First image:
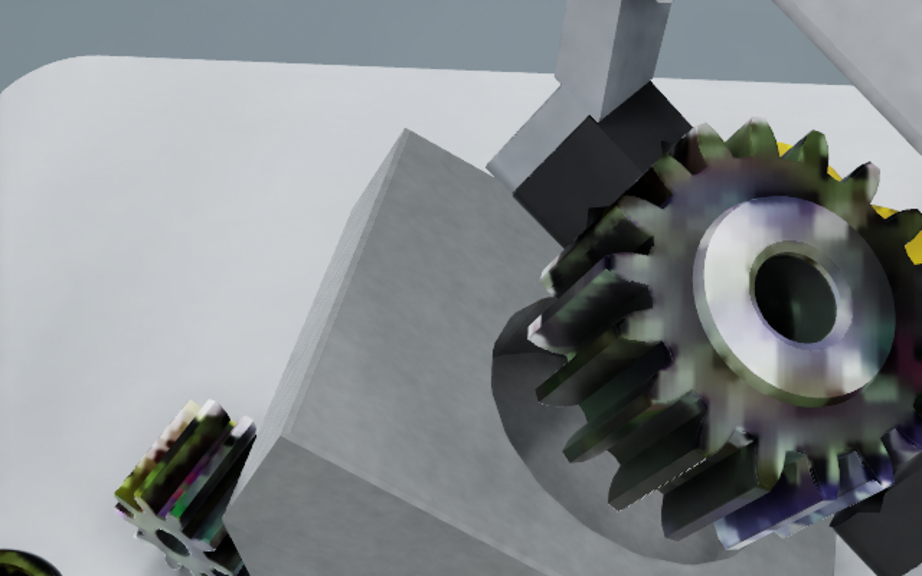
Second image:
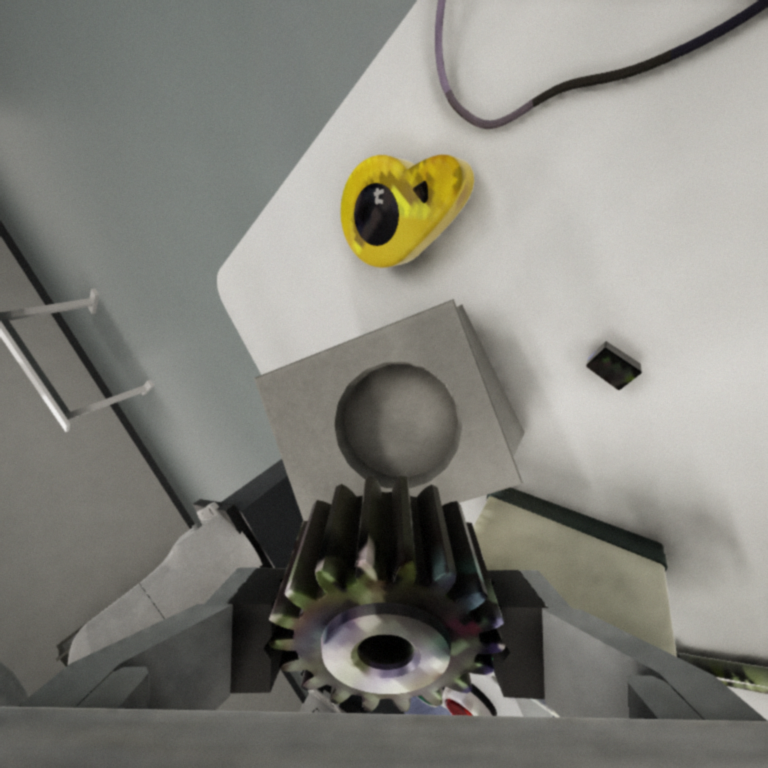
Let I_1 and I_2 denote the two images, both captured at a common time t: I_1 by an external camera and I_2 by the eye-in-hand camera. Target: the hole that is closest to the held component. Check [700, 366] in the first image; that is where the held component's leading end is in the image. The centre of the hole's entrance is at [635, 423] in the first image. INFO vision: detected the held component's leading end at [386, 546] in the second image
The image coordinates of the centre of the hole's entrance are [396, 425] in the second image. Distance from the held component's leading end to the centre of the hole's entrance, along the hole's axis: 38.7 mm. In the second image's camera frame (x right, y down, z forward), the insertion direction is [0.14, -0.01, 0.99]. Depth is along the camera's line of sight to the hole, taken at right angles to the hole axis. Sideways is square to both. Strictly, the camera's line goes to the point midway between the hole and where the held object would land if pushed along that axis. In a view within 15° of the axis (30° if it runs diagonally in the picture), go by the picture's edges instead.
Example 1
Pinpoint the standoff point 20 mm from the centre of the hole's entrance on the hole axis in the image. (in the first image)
[702, 348]
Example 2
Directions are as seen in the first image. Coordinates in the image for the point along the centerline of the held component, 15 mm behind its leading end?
[754, 328]
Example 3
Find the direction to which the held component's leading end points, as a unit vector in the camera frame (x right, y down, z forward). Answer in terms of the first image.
[-0.34, 0.36, 0.87]
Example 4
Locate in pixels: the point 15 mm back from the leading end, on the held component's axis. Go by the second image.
[386, 599]
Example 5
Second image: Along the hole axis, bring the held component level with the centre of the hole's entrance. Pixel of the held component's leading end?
[398, 496]
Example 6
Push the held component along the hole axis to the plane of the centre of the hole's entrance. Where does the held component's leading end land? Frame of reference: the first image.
[558, 522]
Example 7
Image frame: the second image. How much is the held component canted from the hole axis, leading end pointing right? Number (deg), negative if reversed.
-13
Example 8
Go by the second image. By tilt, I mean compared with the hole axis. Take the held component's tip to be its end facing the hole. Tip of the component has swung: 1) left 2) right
1
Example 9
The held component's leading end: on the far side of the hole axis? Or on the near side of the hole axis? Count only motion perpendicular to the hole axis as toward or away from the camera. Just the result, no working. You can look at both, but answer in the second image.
Far side
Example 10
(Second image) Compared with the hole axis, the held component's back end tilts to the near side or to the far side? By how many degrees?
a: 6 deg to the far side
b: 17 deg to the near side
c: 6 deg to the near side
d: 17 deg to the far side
d
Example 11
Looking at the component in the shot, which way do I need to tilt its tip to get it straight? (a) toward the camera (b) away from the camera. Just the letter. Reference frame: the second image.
b
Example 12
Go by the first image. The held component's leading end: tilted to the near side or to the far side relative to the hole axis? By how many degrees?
20 deg to the far side
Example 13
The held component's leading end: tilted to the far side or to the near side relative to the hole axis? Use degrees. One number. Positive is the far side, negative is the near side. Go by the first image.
20
